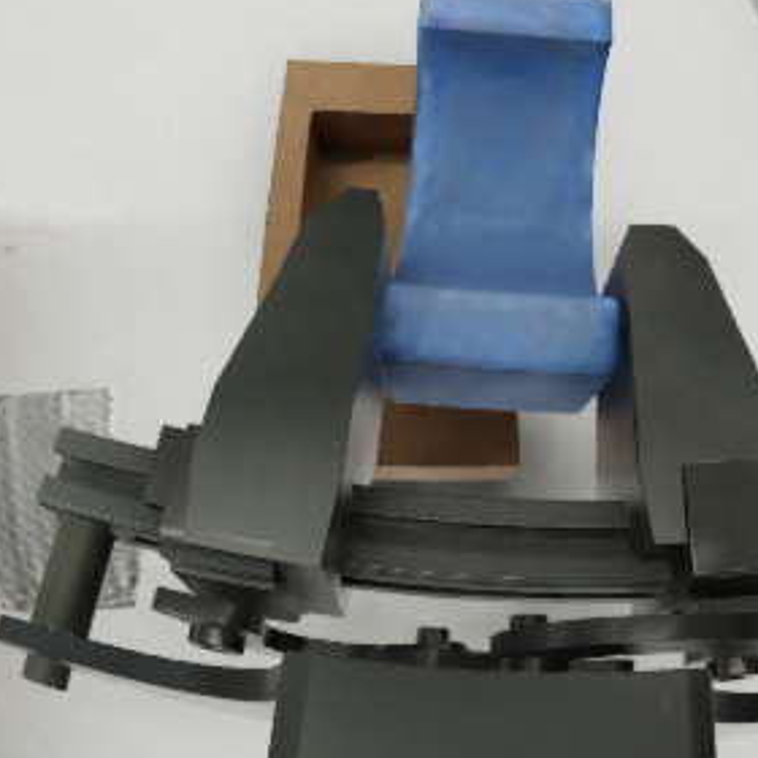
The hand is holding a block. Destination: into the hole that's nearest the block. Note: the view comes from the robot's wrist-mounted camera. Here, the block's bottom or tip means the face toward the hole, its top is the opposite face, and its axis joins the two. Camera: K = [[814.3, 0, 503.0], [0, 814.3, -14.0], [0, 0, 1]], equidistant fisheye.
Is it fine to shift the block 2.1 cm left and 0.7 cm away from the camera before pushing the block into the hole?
No. Tilt the block's top 2° right and 3° away from the camera, pivoting on its bottom. Twist it 5° counterclockwise, as seen from its top. Then make that move, and push it straight in.
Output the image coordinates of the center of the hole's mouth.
(375, 243)
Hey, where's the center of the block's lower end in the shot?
(496, 232)
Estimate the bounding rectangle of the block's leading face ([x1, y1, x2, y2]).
[387, 74, 585, 415]
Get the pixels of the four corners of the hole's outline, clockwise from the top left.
(311, 109), (453, 115), (457, 397), (285, 391)
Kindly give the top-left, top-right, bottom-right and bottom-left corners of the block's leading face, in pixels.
(425, 74), (585, 87), (582, 415), (387, 402)
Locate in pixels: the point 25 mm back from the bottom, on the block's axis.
(507, 166)
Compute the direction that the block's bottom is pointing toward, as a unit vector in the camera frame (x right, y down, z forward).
[-0.07, 0.63, 0.78]
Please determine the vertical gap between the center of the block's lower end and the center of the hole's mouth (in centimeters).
2.5 cm
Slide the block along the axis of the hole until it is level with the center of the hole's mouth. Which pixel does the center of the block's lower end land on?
(483, 285)
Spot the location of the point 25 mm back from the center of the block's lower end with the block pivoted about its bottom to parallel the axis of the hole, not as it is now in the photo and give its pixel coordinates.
(513, 160)
